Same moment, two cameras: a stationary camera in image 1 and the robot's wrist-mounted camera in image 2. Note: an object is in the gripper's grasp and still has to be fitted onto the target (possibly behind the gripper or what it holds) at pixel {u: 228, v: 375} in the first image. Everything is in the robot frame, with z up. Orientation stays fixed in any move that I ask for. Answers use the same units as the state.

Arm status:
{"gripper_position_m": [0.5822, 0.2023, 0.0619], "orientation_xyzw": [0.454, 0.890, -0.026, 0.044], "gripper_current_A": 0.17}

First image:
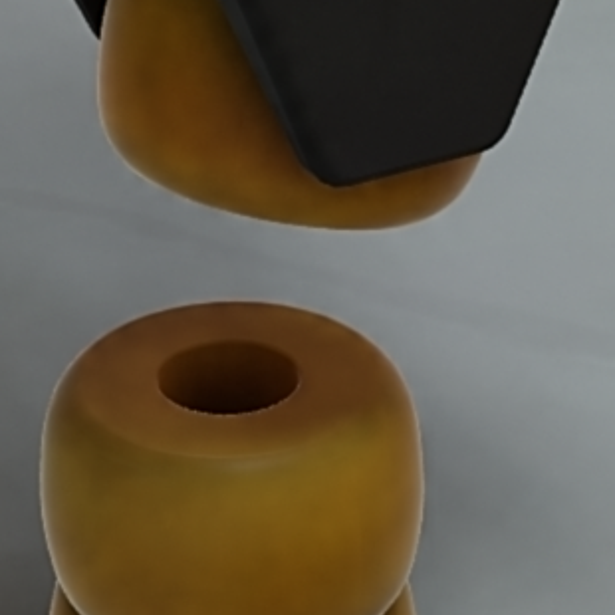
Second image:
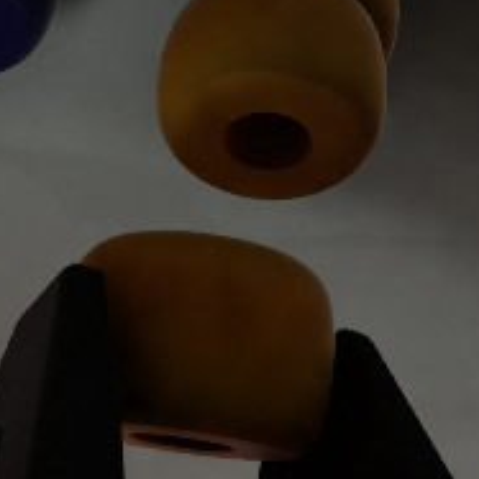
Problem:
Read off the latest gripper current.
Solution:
0.17 A
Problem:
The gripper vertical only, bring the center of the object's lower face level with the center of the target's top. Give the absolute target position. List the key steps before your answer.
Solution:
Now at [0.5822, 0.2023, 0.0619]
Move by [0.0000, 0.0000, -0.0186]
x: 0.5822 + 0.0000 = 0.5822
y: 0.2023 + 0.0000 = 0.2023
z: 0.0619 - 0.0186 = 0.0433
Answer: [0.5822, 0.2023, 0.0433]
